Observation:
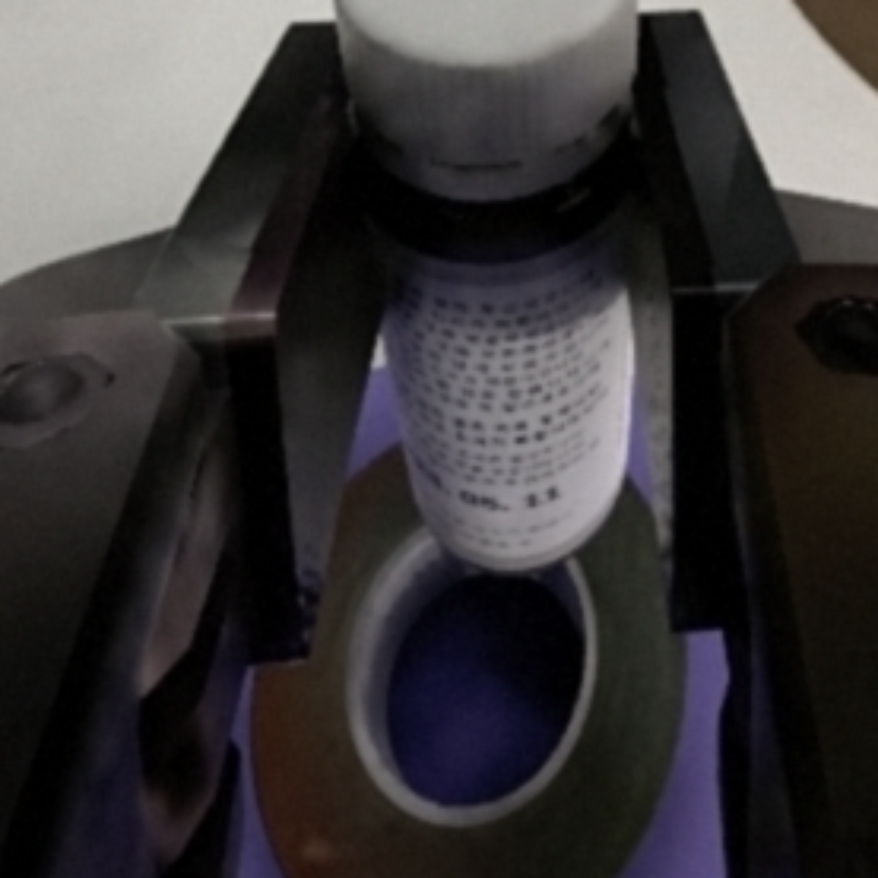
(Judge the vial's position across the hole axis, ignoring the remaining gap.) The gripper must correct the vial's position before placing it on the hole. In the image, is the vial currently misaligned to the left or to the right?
To the right
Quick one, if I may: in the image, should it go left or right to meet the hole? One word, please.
left
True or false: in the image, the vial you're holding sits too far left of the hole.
False
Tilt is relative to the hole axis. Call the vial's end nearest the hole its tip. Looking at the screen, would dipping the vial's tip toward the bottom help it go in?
No
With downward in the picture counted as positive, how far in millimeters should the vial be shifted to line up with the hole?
+12.5 mm
